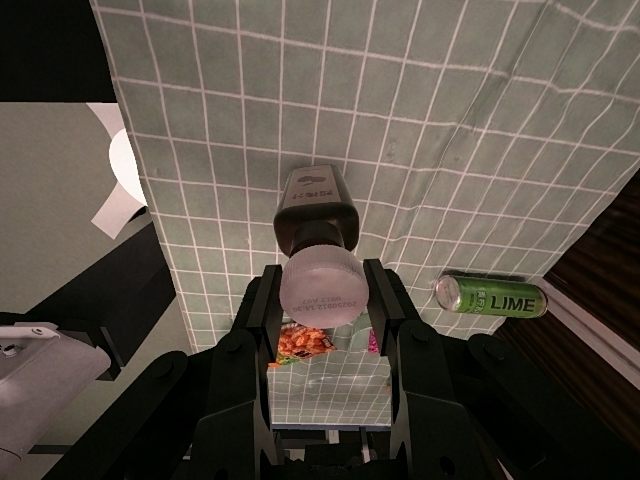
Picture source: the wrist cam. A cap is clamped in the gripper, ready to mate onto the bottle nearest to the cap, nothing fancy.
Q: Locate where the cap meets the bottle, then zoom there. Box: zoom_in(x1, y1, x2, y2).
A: zoom_in(260, 200, 380, 320)
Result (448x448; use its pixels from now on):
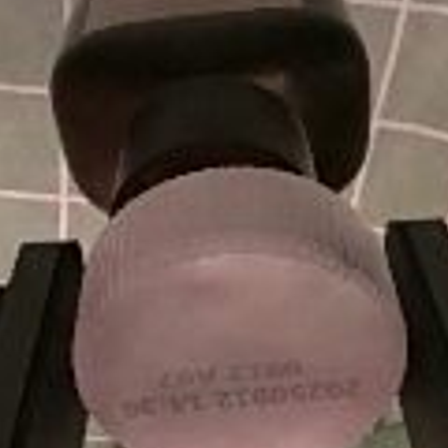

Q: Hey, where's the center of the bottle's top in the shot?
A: [217, 232]

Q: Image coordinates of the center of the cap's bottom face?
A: [236, 291]

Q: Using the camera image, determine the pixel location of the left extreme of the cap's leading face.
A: [84, 297]

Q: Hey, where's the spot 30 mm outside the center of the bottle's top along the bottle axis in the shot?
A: [221, 377]

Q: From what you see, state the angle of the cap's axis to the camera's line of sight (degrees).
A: 42.1 degrees

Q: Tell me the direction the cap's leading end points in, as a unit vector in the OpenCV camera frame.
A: [-0.02, -0.53, 0.85]

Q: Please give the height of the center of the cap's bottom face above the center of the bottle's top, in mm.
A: 18.7 mm

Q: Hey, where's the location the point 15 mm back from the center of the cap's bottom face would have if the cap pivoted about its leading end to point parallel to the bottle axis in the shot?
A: [241, 375]

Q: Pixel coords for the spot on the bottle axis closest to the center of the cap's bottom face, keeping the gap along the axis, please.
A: [219, 315]

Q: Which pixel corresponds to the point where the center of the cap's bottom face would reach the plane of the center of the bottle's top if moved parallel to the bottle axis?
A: [231, 210]

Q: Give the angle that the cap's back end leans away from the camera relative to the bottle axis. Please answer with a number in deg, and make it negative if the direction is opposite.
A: 0.0

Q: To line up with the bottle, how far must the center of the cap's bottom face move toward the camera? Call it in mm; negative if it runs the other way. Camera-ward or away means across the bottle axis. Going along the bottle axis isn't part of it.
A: -4.3

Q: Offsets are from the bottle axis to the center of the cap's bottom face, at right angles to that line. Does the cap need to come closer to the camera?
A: No.
